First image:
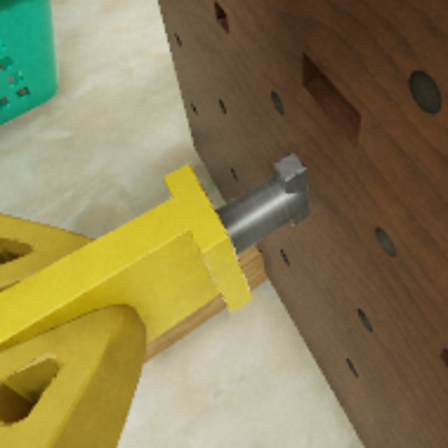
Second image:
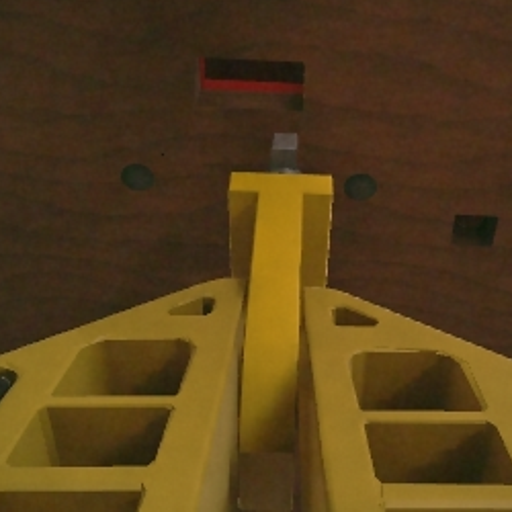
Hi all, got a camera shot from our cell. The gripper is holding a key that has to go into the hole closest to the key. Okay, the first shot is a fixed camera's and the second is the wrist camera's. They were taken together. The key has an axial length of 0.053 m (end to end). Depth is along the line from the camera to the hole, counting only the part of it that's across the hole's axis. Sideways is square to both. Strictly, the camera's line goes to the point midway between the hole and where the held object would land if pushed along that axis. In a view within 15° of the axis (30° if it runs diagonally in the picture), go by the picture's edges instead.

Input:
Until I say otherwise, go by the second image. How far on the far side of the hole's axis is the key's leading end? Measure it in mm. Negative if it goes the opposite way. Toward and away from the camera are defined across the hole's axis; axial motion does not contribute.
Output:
10.2

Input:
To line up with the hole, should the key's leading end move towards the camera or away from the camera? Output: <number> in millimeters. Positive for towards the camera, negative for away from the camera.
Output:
10.2

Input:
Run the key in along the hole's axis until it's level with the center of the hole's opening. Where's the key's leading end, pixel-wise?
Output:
[286, 140]

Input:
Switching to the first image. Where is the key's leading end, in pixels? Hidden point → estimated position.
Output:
[303, 184]

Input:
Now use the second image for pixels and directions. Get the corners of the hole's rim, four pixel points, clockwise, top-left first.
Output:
[193, 57], [305, 62], [303, 109], [195, 105]

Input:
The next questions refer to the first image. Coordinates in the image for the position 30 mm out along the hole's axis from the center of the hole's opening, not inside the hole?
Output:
[155, 182]

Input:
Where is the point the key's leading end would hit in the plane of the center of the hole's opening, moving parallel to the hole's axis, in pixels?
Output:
[346, 159]

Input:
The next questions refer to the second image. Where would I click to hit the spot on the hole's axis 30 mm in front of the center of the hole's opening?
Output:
[231, 194]

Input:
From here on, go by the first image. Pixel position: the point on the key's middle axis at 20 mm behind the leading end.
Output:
[191, 254]

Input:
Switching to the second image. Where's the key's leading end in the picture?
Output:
[284, 171]

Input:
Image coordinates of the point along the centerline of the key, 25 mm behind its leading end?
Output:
[277, 287]

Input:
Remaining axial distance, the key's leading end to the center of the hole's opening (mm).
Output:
9.3 mm

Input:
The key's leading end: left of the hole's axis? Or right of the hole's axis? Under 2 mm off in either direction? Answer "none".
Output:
right

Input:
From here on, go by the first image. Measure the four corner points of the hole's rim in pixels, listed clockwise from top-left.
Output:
[303, 51], [362, 116], [357, 149], [303, 84]

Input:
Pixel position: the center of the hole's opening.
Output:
[329, 99]

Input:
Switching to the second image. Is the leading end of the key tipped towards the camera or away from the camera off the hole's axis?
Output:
towards

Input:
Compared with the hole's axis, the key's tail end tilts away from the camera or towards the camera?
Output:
away

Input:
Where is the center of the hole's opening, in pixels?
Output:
[249, 84]

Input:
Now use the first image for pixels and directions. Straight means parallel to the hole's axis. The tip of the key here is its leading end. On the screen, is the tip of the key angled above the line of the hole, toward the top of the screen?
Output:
Yes

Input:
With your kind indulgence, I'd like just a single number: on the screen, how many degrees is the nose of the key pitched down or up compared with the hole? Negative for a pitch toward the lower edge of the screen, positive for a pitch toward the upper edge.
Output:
+2°
